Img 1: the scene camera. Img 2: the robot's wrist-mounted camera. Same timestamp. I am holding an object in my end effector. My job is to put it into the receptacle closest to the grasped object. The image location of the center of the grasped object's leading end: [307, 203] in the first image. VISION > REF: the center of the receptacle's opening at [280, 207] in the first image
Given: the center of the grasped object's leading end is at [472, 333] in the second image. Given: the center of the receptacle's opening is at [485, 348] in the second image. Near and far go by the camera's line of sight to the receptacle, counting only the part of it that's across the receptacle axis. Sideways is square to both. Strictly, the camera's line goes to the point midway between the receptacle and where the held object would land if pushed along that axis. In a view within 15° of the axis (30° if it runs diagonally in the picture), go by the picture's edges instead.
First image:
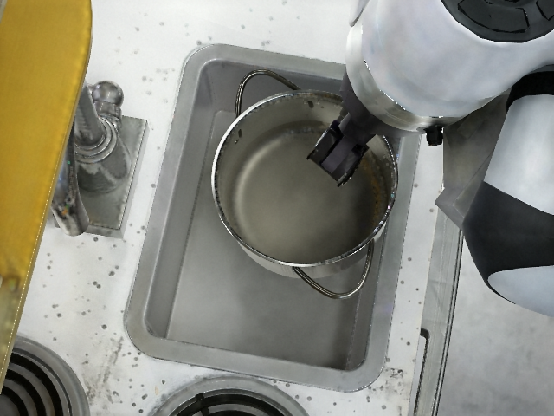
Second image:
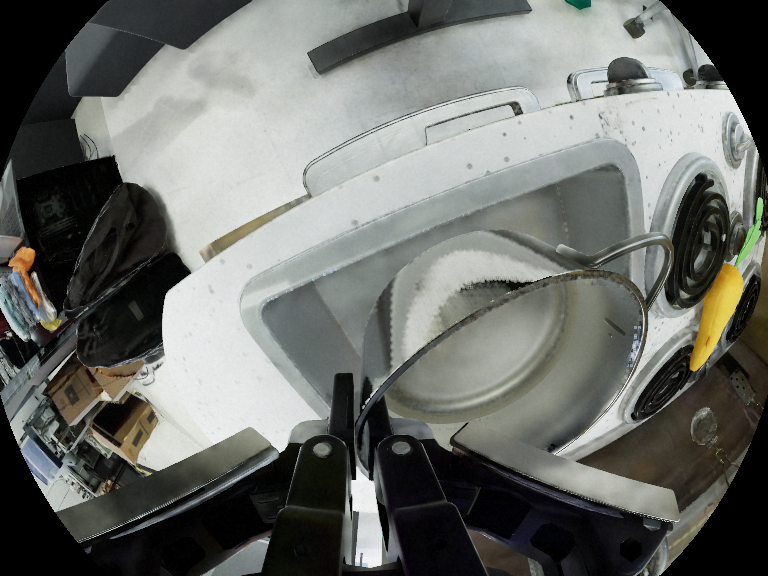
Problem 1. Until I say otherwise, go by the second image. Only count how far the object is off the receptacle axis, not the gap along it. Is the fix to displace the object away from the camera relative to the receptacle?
Yes

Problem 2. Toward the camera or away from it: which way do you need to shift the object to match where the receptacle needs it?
Away

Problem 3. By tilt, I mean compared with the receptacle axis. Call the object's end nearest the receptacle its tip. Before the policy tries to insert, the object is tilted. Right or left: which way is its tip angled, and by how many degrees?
Left, 5 degrees

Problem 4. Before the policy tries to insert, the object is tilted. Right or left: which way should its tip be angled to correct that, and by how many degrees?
Right, 5 degrees

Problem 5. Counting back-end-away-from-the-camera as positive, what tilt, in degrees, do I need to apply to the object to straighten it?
-4 degrees
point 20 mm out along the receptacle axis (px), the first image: [280, 197]
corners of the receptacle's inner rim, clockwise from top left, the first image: [204, 56], [408, 90], [362, 374], [141, 334]
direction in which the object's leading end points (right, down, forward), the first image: [0.06, 0.29, 0.95]
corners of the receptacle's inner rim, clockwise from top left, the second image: [251, 308], [621, 159], [621, 360], [372, 452]
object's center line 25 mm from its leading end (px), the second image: [490, 365]
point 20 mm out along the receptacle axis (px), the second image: [494, 371]
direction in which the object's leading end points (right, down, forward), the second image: [-0.10, -0.46, 0.88]
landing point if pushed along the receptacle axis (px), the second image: [469, 326]
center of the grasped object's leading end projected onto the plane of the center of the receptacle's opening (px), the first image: [307, 206]

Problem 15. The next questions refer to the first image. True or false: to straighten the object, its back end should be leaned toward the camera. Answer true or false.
false

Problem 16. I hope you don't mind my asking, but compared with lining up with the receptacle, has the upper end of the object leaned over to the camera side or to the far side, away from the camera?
Camera side

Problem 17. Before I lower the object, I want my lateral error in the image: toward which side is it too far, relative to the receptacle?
The right.

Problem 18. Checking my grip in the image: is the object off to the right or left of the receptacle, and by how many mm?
Right, 20.1 mm
